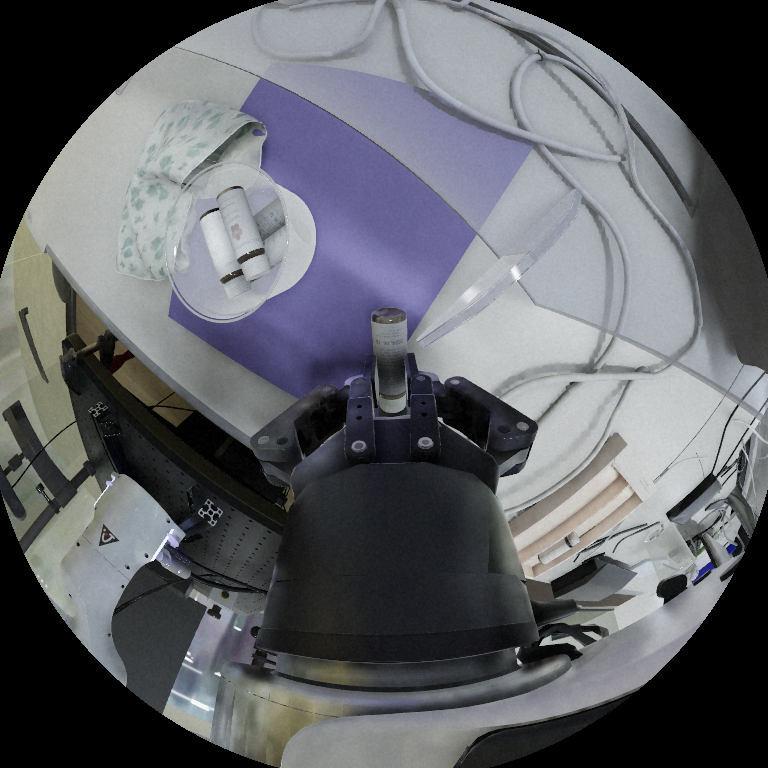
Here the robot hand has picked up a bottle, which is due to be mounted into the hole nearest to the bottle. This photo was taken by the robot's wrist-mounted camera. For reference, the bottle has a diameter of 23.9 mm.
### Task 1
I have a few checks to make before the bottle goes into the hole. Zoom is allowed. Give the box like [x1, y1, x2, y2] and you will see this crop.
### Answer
[310, 300, 450, 440]
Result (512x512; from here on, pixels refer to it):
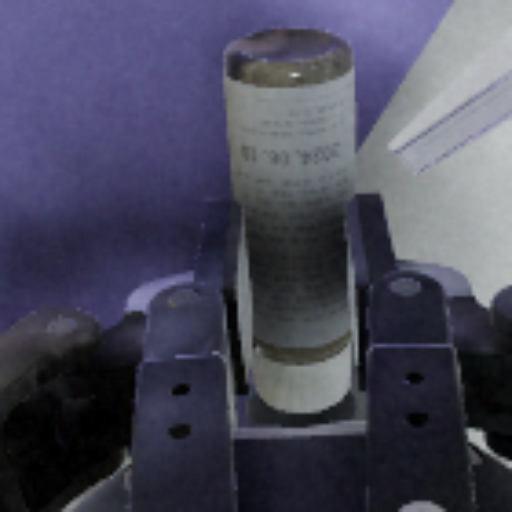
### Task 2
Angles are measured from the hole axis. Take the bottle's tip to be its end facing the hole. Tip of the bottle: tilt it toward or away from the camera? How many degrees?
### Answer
Toward, 7.5°
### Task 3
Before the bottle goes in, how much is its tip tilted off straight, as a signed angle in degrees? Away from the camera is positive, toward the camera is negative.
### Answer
+7.5°
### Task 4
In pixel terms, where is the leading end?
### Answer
(302, 384)
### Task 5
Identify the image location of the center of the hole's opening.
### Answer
(301, 406)
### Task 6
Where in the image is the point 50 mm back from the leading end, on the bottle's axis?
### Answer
(294, 180)
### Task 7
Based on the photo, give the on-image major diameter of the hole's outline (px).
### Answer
112 px
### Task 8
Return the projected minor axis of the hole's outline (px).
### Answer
59 px
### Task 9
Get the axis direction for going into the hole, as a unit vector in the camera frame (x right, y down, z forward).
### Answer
[0.05, 0.89, 0.45]
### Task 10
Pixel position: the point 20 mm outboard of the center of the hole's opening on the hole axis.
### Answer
(298, 327)
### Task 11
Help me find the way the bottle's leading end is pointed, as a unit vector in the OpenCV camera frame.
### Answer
[0.05, 0.83, 0.56]
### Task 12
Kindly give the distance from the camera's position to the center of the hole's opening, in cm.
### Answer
22.3 cm
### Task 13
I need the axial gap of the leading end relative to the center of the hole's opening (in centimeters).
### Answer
0.54 cm
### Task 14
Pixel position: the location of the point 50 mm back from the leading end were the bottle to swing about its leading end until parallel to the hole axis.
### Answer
(294, 167)
